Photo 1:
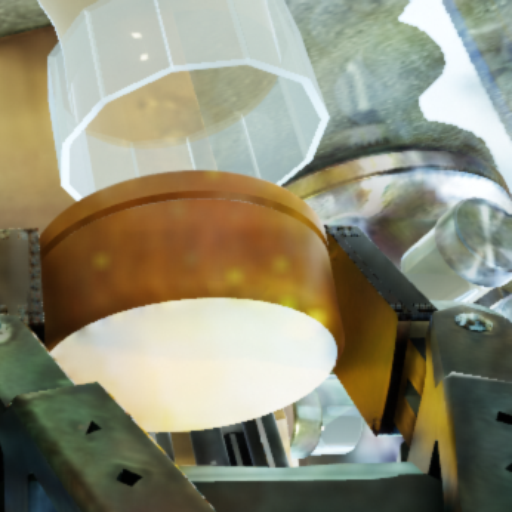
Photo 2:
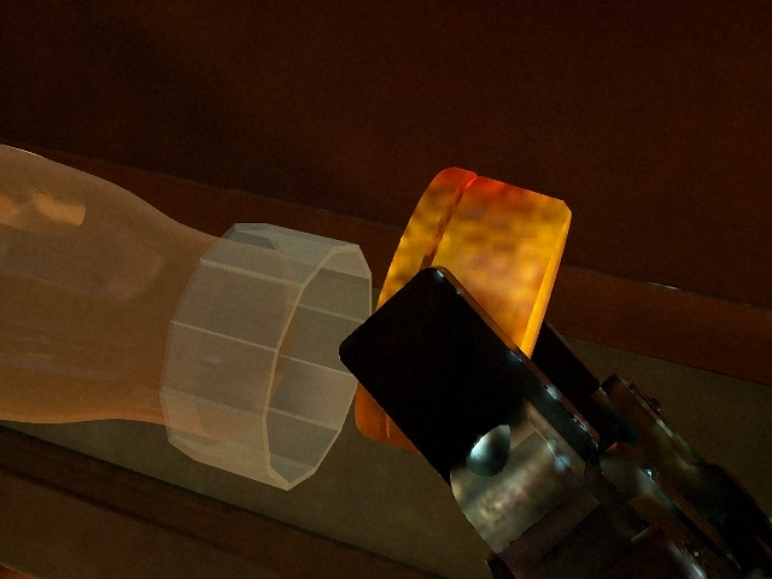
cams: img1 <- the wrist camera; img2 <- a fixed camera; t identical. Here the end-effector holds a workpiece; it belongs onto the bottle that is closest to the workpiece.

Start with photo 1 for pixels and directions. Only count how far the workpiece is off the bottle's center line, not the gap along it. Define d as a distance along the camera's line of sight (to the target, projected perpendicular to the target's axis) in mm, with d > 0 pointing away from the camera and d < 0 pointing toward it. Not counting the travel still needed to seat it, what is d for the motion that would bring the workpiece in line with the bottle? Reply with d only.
-14
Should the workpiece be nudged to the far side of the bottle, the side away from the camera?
No
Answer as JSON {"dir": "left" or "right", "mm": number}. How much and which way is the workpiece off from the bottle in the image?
{"dir": "left", "mm": 7}
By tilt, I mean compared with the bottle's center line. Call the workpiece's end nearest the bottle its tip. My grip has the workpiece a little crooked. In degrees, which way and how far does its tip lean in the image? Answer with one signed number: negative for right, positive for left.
-5°
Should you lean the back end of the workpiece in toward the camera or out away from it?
away
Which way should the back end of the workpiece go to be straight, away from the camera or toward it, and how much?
Away from the camera, 6 degrees.
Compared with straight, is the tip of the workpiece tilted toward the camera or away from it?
The tip is tilted 6° away from the camera.
